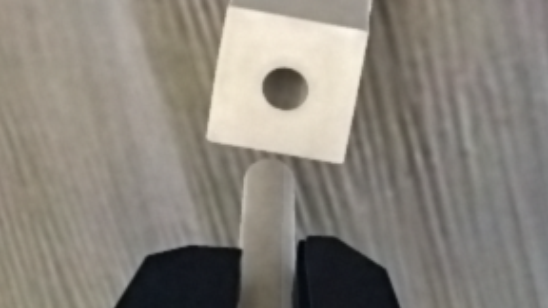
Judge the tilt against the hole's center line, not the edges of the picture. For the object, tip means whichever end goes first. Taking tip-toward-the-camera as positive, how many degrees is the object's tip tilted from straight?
-2 degrees

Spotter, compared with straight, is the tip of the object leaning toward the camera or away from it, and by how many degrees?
Away from the camera, 2°

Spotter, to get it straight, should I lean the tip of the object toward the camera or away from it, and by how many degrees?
Toward the camera, 2°

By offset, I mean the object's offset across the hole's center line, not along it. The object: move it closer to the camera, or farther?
Closer

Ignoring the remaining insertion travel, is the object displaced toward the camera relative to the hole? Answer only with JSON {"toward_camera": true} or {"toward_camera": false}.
{"toward_camera": false}

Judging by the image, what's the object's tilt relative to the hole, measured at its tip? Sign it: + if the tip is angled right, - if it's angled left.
-4°

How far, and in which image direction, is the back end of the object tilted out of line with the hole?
4° to the right

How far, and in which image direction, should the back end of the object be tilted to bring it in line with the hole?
4° to the left
